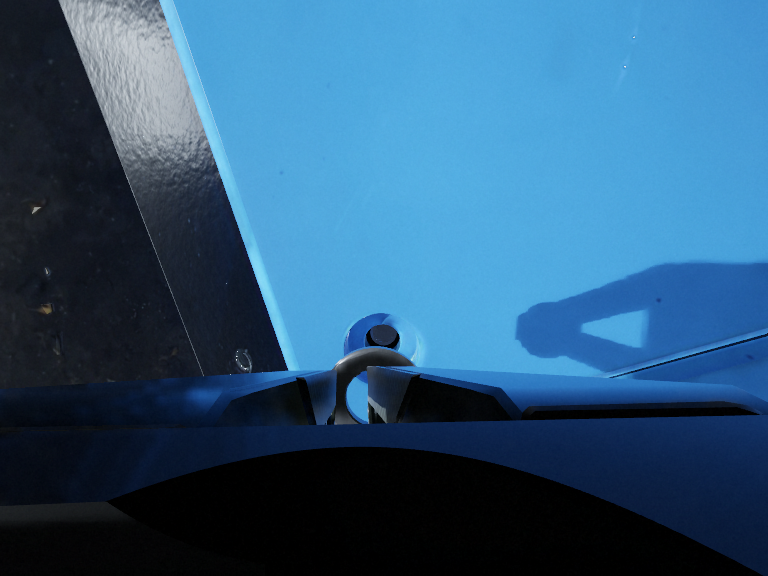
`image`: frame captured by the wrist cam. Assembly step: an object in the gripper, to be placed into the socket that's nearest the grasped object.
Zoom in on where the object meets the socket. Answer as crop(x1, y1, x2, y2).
crop(220, 190, 530, 500)
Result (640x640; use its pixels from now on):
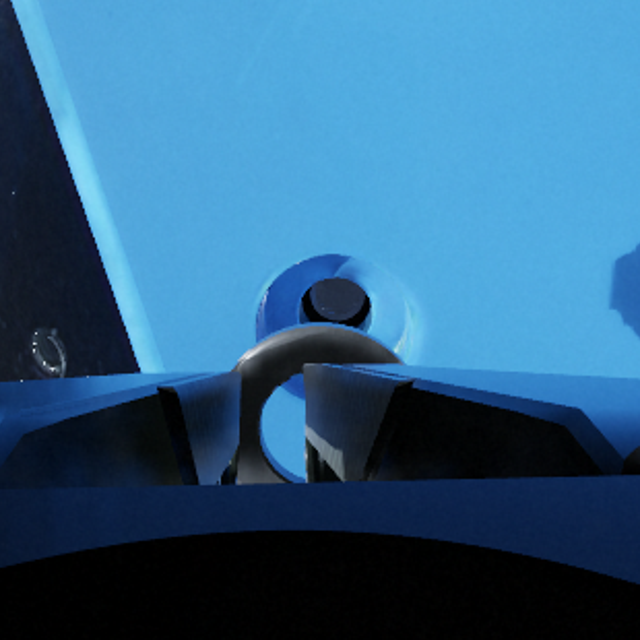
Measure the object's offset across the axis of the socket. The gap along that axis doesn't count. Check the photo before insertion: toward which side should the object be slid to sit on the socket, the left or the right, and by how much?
The right, 1.0 mm
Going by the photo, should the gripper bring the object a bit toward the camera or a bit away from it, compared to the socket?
A bit away from the camera, 11.6 mm.
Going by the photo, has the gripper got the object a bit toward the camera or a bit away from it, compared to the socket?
A bit toward the camera, 11.6 mm.
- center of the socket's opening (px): [334, 331]
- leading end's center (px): [321, 423]
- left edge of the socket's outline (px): [256, 325]
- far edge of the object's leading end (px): [314, 520]
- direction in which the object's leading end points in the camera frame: [0.03, -0.13, 0.99]
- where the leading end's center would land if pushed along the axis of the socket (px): [333, 287]
